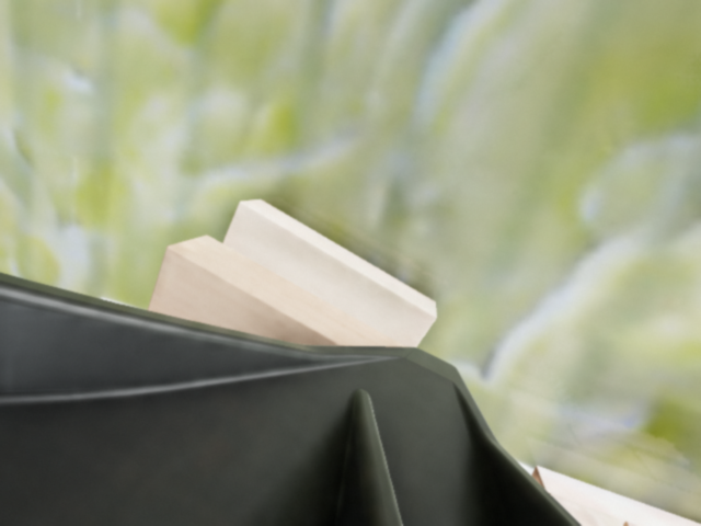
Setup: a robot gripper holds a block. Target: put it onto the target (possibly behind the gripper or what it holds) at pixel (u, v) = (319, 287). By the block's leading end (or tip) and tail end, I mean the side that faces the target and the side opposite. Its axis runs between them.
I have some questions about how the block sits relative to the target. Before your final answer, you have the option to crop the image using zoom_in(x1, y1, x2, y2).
zoom_in(140, 96, 570, 526)
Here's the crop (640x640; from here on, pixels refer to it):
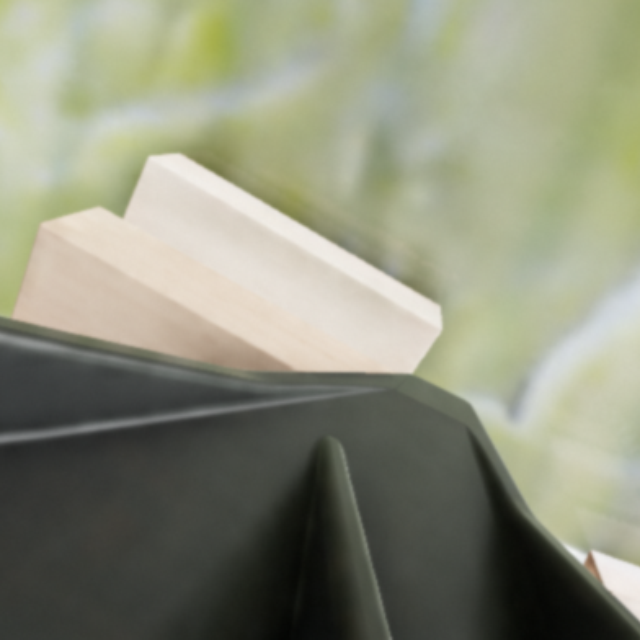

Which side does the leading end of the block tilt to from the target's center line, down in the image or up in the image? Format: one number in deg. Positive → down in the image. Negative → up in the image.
-1

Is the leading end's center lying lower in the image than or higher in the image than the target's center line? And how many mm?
Lower, 6.4 mm

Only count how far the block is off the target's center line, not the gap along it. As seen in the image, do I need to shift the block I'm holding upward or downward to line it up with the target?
upward

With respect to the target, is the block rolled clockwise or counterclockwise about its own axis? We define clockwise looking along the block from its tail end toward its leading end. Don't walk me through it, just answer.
Counterclockwise

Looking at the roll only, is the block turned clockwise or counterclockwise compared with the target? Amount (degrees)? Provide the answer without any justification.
Counterclockwise, 2°
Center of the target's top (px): (267, 285)
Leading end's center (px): (255, 362)
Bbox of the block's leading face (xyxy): [61, 205, 479, 516]
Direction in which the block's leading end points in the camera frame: [0.21, -0.25, 0.94]
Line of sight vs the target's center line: 25°
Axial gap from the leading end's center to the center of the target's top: 24.6 mm
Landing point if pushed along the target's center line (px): (291, 314)
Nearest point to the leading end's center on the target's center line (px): (225, 326)
